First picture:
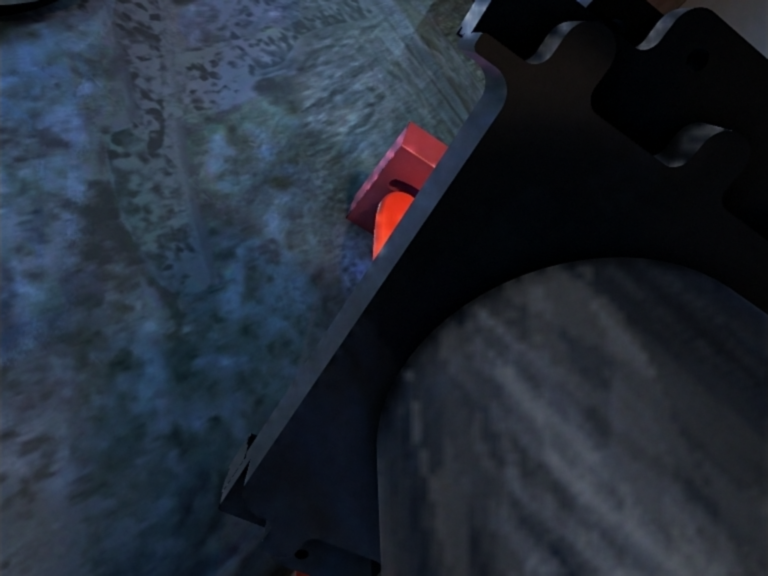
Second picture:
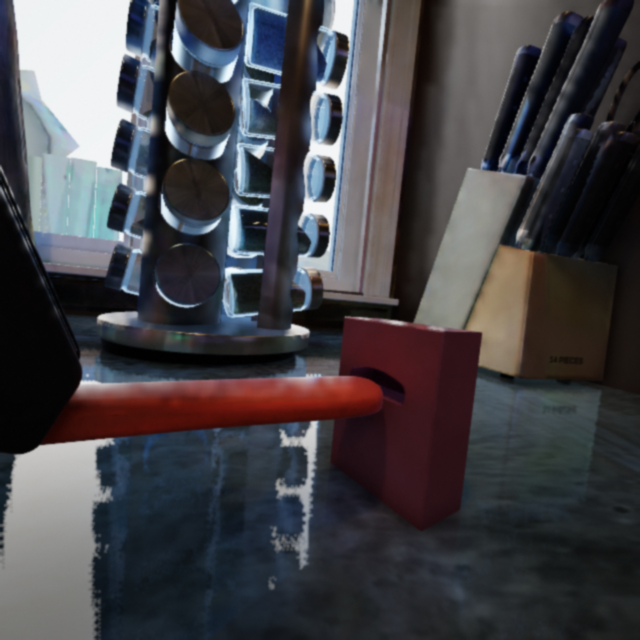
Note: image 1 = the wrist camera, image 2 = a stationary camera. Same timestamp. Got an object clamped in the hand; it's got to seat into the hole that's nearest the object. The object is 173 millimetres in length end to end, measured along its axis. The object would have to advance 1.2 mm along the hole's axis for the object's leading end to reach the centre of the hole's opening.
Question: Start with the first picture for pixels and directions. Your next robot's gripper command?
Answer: Tilt the object's rear end 5 deg left and 2 deg farther from the camera, pivoting on its leading end. Shift the object 1.8 mm right and 2.2 mm closer to the camera. Then slide it straight in.
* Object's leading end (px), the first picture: (407,198)
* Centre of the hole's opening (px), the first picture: (412,194)
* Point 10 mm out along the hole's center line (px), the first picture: (408,208)
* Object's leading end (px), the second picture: (368,390)
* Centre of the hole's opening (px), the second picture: (374,381)
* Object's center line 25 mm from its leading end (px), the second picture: (303,394)
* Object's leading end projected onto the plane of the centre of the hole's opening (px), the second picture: (371,389)
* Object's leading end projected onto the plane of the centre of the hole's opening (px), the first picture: (407,197)
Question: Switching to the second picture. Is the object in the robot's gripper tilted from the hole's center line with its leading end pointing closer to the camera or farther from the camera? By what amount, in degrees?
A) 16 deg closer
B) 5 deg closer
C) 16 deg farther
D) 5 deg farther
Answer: D
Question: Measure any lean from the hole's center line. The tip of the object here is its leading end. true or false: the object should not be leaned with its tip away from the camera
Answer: true
